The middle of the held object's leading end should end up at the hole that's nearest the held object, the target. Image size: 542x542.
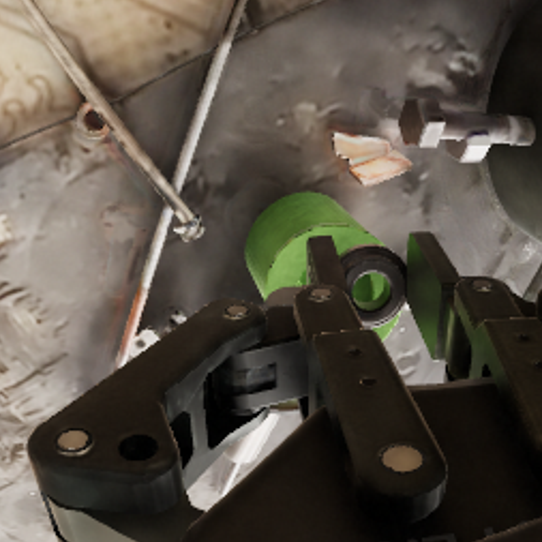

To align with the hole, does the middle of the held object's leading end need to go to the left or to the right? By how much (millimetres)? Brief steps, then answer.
Leading end at (365, 283), hole at (334, 294)
Gap along the axis ≈ 13.4 mm
Pushed straight in, it lands at (360, 277)
Its miss has a component of 25.7 px to the right
Scale that way ≈ 3.06 px/mm
Offset = 25.7 / 3.06 = 8.4 mm
Final answer: 8.4 mm left
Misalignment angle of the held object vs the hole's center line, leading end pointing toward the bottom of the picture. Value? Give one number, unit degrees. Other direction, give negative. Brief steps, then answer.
Leading end at (365, 283)
10 mm back along its center line: (371, 291)
If it were straight, that would be at (370, 289)
The difference has a component of 2.3 px toward the bottom of the picture
At about 3.44 px/mm, that's 2.3 / 3.44 = 0.7 mm
Its tail end leans asin(0.7 / 10) = 4° that way, so its leading end points toward the top of the picture
Final answer: -4
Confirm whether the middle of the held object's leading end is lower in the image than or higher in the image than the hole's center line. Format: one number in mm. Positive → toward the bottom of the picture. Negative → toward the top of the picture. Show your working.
Leading end at (365, 283), hole at (334, 294)
Gap along the axis ≈ 13.4 mm
Pushed straight in, it lands at (360, 277)
Its miss has a component of 17.4 px toward the top of the picture
Scale that way ≈ 3.03 px/mm
Offset = 17.4 / 3.03 = 5.7 mm
Final answer: -5.7
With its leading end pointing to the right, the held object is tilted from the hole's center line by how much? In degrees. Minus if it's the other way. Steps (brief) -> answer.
Leading end at (365, 283)
10 mm back along its center line: (371, 291)
If it were straight, that would be at (370, 289)
The difference has a component of 1.5 px to the right
At about 3.46 px/mm, that's 1.5 / 3.46 = 0.4 mm
Its tail end leans asin(0.4 / 10) = 2° that way, so its leading end points to the left
Final answer: -2
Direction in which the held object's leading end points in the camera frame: [-0.02, -0.07, 1.00]
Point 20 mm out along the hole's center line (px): (339, 307)
